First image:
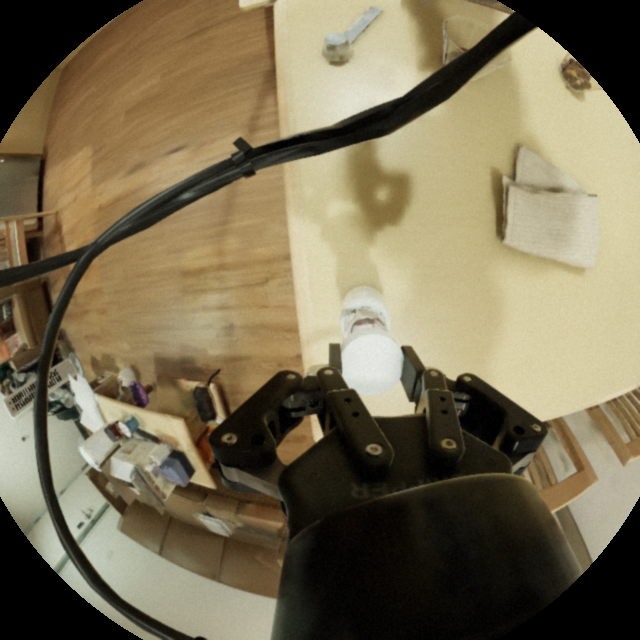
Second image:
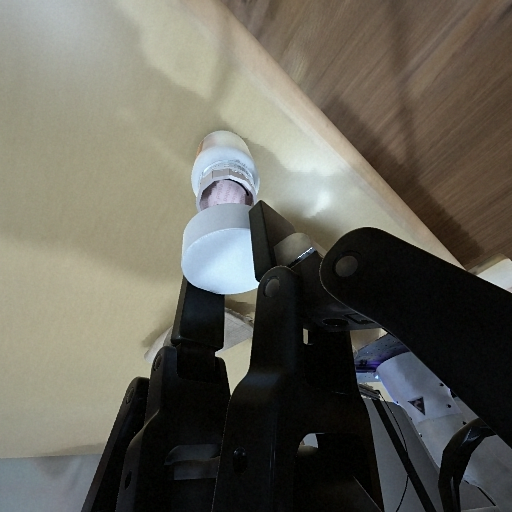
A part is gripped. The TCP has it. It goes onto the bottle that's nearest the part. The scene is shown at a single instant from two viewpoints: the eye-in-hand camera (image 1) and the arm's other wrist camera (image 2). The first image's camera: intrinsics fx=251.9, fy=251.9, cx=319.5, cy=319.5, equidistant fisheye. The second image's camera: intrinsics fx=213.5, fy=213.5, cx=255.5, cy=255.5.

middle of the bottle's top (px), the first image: (367, 337)
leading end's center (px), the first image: (368, 357)
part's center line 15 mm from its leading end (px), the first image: (371, 365)
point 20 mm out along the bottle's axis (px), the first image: (367, 347)
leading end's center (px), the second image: (230, 241)
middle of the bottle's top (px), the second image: (227, 206)
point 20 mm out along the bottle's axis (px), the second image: (229, 223)
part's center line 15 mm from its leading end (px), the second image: (233, 264)
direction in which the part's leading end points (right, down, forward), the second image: [-0.17, -0.73, 0.66]
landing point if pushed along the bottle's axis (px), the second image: (227, 206)
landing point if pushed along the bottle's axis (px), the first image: (367, 337)
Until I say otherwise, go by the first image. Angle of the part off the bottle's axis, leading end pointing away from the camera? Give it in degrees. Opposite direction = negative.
5.5
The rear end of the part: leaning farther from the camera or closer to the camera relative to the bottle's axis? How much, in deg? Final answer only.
closer, 5.5°
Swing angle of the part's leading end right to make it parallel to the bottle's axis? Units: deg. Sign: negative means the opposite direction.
5.6
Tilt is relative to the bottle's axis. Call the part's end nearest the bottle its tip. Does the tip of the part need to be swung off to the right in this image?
Yes.
